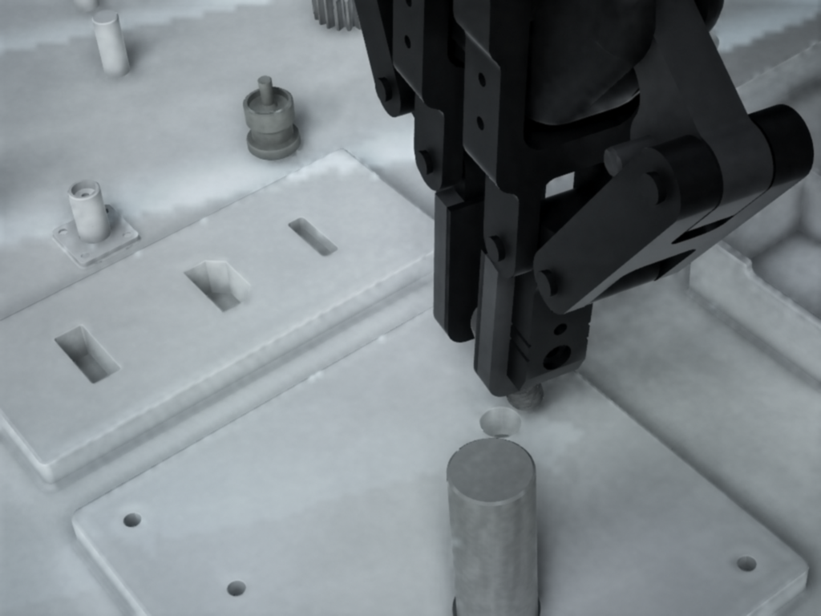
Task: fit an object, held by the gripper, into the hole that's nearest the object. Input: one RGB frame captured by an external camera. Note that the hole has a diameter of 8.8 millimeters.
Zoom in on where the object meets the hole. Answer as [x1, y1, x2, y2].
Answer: [450, 310, 620, 480]
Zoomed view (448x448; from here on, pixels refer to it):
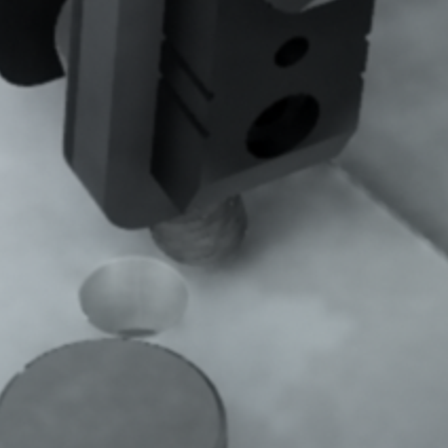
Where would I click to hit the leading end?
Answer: [200, 227]
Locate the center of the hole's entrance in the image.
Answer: [133, 295]
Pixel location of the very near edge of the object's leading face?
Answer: [202, 266]
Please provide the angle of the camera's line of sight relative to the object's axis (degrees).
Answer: 37 degrees
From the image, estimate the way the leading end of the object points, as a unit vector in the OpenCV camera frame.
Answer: [0.24, 0.62, 0.75]
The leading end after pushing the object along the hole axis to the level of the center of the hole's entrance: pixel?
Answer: [200, 245]
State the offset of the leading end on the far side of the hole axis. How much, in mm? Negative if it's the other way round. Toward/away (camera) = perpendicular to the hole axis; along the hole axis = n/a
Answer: 5.6
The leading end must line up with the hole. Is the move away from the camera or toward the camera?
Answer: toward
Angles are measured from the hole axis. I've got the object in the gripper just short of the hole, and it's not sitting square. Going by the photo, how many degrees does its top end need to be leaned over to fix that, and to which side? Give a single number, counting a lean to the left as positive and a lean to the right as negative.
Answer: -10°
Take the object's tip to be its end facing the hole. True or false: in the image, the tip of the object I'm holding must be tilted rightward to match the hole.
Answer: False
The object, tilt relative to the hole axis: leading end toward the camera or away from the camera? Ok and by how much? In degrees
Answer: away, 7 degrees
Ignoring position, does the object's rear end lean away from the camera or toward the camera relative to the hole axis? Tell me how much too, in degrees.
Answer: toward, 7 degrees
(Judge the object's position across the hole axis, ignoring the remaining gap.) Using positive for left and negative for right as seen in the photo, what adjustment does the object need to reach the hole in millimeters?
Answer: +5.7 mm
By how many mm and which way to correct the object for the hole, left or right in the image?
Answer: 5.7 mm left
